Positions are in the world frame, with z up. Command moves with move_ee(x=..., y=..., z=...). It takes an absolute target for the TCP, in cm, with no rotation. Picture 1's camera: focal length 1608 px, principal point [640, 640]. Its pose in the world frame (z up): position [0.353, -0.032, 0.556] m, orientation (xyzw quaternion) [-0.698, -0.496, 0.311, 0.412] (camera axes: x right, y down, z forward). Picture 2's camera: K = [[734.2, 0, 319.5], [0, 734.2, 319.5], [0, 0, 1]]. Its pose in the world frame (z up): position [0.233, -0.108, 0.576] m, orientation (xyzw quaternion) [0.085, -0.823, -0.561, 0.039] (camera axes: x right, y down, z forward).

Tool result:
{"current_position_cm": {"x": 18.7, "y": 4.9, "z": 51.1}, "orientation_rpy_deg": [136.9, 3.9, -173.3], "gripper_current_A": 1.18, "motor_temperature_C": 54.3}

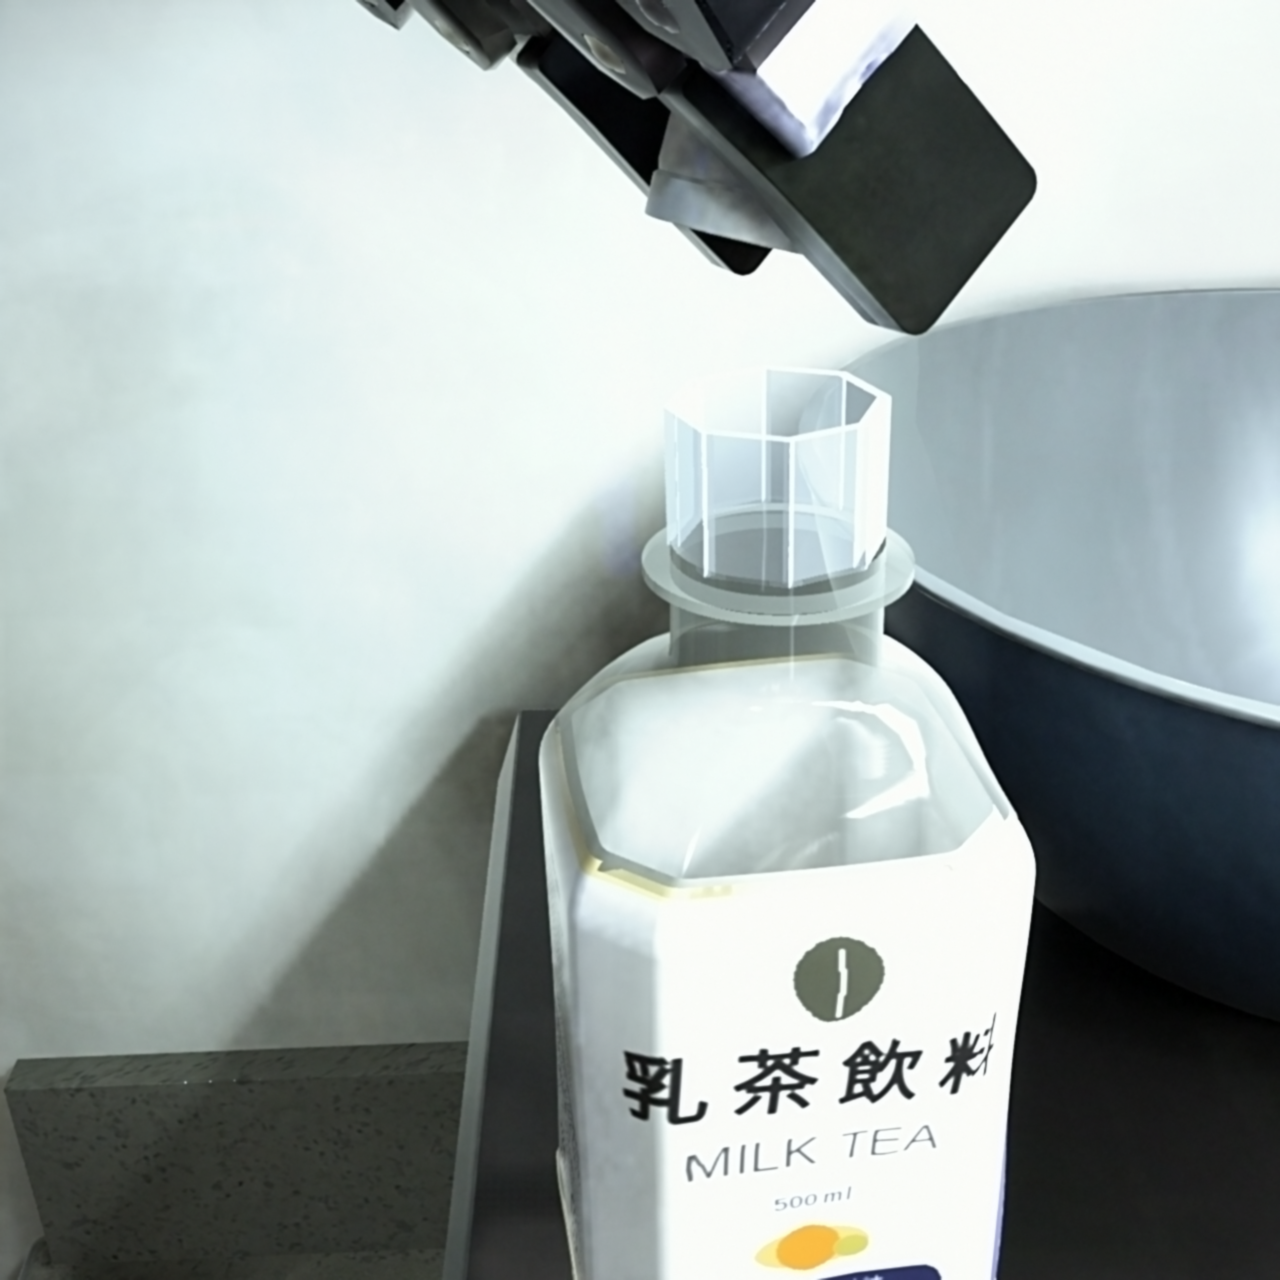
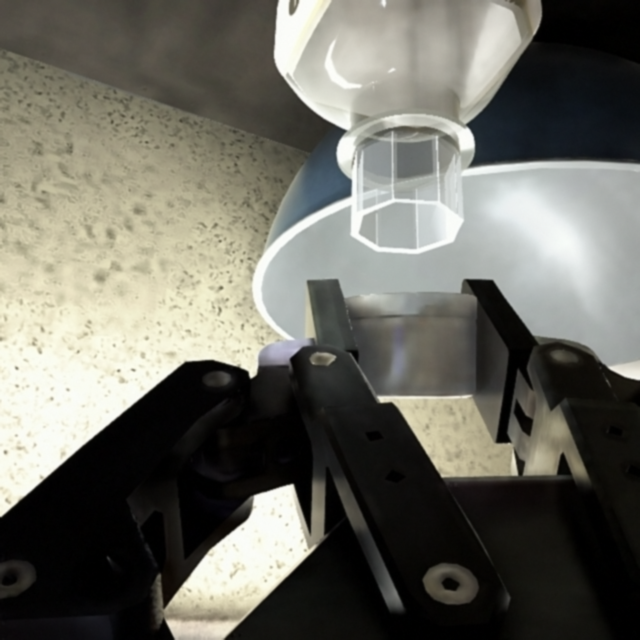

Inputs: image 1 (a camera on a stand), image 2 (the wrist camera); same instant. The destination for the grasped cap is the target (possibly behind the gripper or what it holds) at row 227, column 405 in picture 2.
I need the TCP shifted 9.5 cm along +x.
move_ee(x=28.2, y=4.9, z=51.1)
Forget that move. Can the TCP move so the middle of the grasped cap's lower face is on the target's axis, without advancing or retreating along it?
move_ee(x=18.7, y=4.9, z=51.1)
